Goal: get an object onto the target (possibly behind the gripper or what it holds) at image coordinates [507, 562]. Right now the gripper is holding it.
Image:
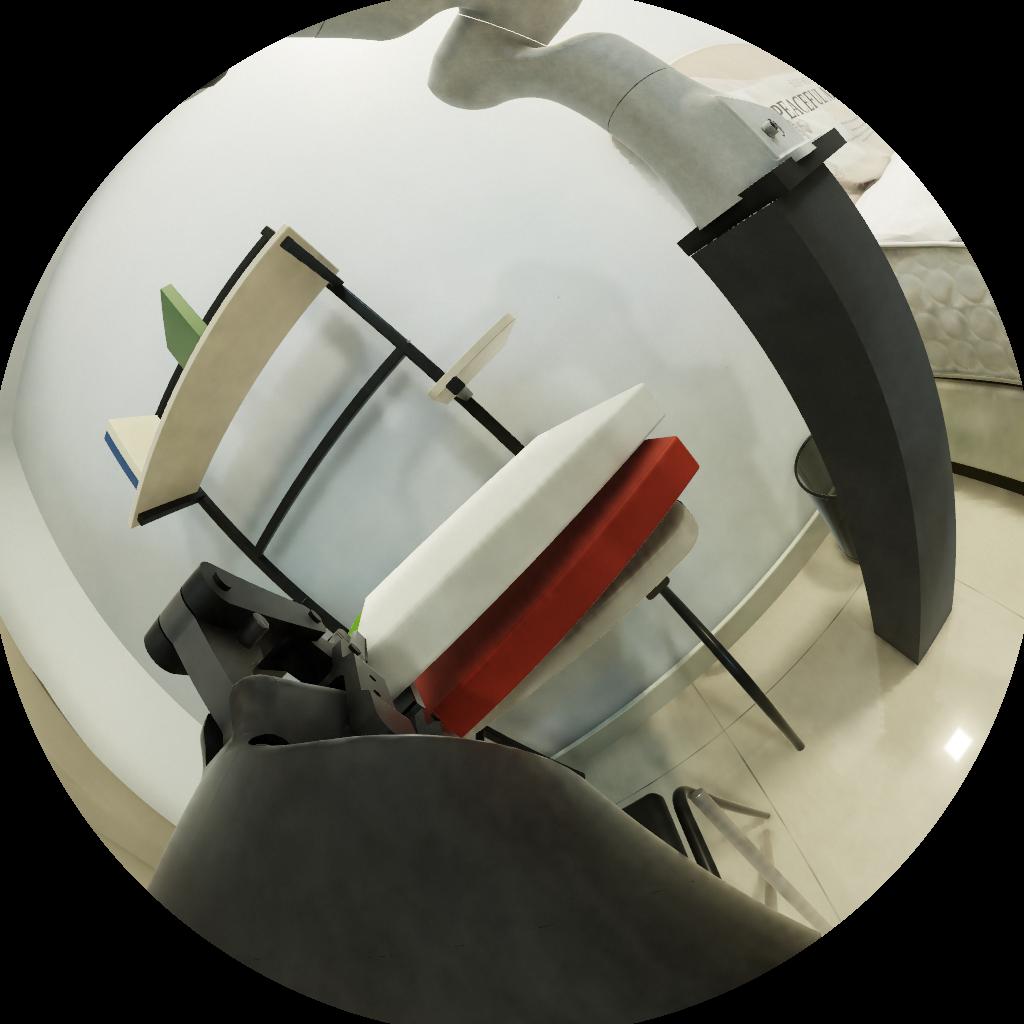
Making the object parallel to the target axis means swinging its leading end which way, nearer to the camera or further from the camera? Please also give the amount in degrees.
0°
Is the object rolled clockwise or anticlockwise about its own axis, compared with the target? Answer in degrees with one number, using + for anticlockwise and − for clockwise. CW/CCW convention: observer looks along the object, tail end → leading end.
11
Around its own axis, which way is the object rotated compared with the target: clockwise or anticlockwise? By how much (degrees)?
11° anticlockwise
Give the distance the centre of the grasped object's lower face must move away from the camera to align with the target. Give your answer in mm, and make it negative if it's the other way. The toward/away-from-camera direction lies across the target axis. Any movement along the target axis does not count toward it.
0.3
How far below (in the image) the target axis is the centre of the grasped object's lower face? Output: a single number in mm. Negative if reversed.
-9.0
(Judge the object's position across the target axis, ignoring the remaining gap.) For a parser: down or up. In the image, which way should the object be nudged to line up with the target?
down
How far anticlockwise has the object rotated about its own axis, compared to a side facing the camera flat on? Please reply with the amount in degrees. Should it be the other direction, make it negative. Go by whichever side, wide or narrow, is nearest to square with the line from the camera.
11
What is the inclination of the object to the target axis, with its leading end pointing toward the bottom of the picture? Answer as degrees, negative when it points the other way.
6
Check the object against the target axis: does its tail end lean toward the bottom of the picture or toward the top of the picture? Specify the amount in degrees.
6° up
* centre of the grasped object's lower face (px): (500, 537)
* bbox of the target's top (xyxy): [398, 433, 677, 744]
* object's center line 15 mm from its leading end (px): (484, 519)
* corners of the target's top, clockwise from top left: (572, 448), (677, 433), (398, 744), (411, 630)
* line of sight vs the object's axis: 76°
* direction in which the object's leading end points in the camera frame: [0.64, 0.74, 0.21]
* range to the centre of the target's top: 22.9 cm
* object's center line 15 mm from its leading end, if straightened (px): (482, 521)
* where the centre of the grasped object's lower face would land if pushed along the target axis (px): (516, 551)
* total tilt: 6°
